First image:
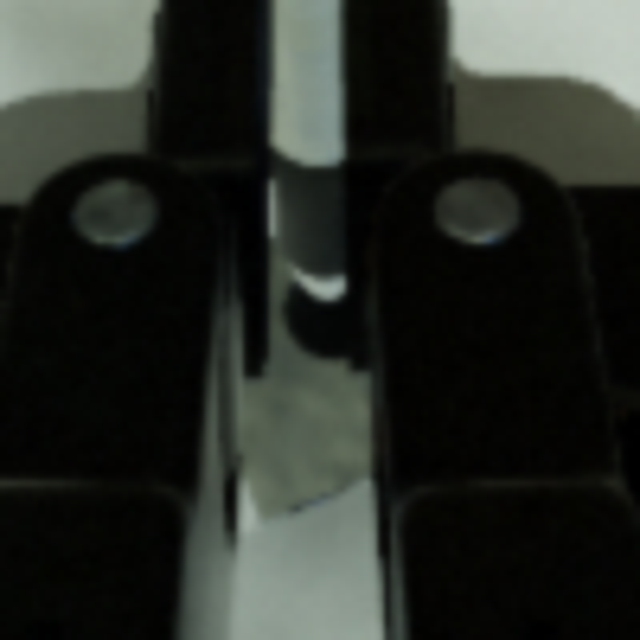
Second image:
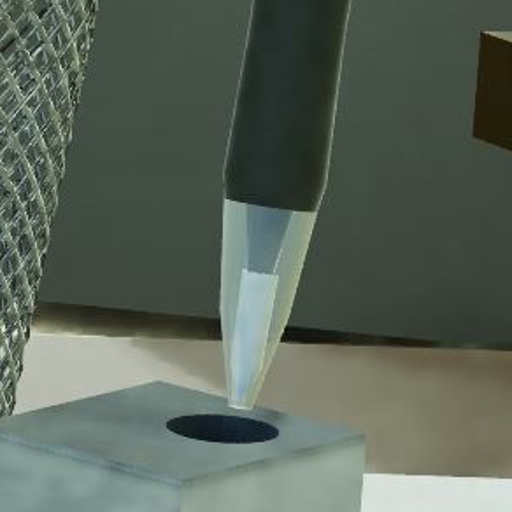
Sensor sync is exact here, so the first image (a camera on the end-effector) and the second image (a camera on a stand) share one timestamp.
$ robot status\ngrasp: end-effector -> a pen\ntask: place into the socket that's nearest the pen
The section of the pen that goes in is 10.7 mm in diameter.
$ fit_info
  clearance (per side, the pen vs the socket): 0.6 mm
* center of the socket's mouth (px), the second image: (222, 428)
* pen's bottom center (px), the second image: (239, 407)
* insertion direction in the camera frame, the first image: [-0.05, 0.21, 0.98]
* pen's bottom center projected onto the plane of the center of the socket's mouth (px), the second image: (238, 425)
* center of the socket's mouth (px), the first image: (333, 310)

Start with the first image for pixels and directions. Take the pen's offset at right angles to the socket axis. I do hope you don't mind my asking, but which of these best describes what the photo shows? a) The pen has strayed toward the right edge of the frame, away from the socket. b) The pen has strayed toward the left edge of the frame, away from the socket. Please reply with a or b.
b

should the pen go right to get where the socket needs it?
yes

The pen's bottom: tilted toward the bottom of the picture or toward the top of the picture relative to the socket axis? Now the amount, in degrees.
down, 8°

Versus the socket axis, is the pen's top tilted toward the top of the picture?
yes
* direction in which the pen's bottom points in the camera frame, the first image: [0.04, 0.36, 0.93]
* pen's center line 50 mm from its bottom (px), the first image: (320, 154)
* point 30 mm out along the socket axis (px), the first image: (356, 279)
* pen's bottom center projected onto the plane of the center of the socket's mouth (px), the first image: (327, 291)
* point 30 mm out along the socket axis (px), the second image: (243, 147)
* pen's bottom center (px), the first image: (328, 289)
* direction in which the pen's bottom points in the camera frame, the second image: [-0.15, 0.99, 0.05]

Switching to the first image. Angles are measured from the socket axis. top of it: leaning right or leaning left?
left

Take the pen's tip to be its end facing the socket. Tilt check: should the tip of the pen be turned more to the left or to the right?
left

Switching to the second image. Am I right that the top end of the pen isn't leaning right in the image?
No

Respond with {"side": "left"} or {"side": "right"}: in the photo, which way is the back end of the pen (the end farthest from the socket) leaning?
{"side": "right"}

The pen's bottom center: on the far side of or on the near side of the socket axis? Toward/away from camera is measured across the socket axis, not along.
far side
